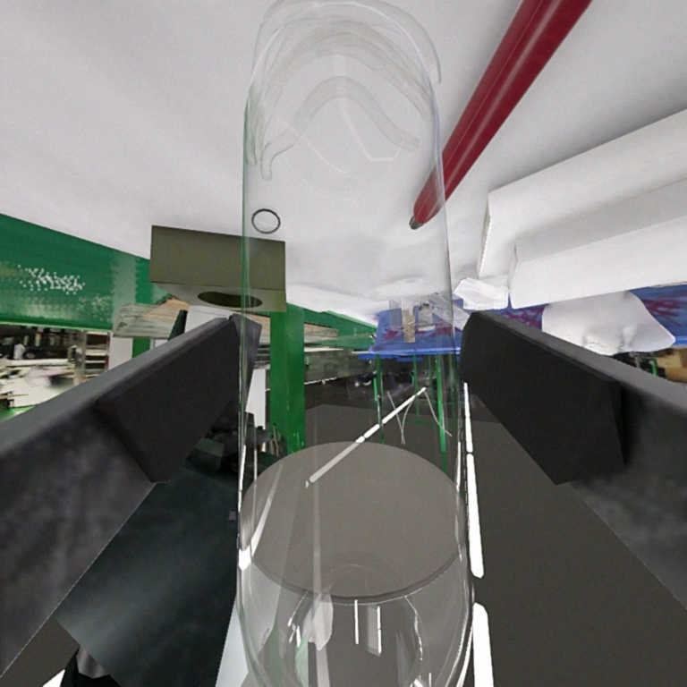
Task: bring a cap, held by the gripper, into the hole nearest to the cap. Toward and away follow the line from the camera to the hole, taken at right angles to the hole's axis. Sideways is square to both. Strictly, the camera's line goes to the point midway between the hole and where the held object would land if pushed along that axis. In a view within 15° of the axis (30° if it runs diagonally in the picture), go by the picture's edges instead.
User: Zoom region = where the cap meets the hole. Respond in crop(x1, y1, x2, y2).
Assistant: crop(140, 230, 300, 390)
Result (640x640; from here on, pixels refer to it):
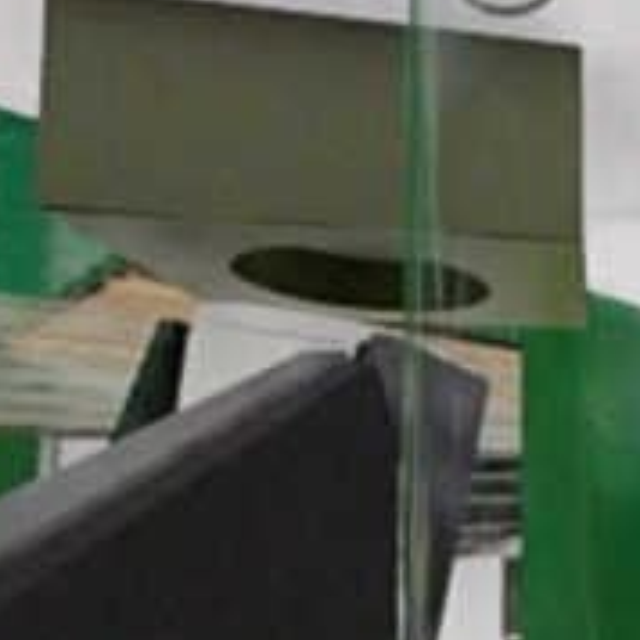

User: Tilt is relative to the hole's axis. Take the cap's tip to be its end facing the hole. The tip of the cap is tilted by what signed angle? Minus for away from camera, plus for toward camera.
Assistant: +5°

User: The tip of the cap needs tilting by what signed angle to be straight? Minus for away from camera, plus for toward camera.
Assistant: -5°

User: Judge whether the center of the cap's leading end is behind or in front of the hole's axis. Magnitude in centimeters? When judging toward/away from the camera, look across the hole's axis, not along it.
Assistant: Unclear from this view: somewhere between 0.5 cm in front and 0.6 cm behind. I'd look again from closer, or from another side.

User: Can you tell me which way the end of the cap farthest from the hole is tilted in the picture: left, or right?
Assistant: Left

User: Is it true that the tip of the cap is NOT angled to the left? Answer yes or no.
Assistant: yes

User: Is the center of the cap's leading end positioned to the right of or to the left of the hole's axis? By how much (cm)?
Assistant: 0.6 cm left

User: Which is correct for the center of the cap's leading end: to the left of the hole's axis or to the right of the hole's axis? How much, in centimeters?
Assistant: 0.6 cm left

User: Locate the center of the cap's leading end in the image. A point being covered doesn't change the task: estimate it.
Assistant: [329, 331]

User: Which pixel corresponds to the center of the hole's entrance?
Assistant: [368, 283]

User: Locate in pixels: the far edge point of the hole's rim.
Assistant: [366, 310]

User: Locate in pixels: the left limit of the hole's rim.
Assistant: [229, 268]

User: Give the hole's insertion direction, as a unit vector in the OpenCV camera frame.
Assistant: [-0.03, -1.00, 0.08]

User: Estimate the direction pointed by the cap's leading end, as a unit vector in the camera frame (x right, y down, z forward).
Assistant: [0.12, -0.99, 0.06]

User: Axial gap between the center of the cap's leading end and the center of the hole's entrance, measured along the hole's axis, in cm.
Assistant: 1.0 cm

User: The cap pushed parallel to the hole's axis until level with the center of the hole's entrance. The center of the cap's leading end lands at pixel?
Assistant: [330, 276]

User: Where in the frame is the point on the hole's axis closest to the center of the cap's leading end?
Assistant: [367, 337]
